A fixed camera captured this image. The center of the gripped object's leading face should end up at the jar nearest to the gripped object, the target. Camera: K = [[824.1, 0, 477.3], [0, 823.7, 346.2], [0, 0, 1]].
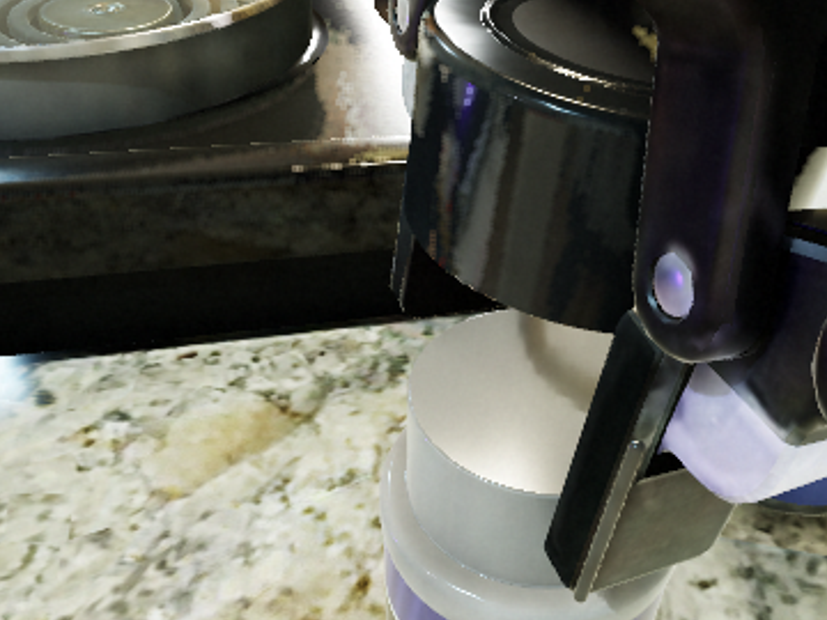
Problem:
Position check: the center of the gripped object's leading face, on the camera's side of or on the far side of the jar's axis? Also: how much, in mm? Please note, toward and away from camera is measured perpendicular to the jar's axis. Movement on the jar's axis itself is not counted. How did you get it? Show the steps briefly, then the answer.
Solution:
Bottom at (593, 219), jar at (547, 389)
Gap along the axis ≈ 27.1 mm
Pushed straight on, it lands at (565, 389)
Its miss has a component of 2.6 px away from the camera
Scale that way ≈ 4.75 px/mm
Offset = 2.6 / 4.75 = 0.5 mm
Answer: Far side, 0.5 mm
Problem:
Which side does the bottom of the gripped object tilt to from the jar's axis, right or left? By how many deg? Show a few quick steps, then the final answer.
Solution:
Bottom at (593, 219)
20 mm back along its center line: (634, 51)
If it were straight, that would be at (620, 50)
The difference has a component of 14.1 px right
At about 9.77 px/mm, that's 14.1 / 9.77 = 1.4 mm
Its upper end leans asin(1.4 / 20) = 4° that way, so its bottom points left
Answer: Left, 4°
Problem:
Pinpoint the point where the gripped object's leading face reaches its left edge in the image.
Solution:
(409, 182)
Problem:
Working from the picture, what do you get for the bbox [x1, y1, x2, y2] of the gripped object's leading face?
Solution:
[404, 136, 782, 338]
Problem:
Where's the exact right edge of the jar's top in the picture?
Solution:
(689, 411)
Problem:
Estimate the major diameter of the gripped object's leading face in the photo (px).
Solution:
385 px
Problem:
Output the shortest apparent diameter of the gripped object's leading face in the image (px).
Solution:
187 px
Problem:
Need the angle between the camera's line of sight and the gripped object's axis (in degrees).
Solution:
62°
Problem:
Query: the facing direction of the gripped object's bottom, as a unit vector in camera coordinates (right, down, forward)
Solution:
[-0.13, 0.77, 0.62]
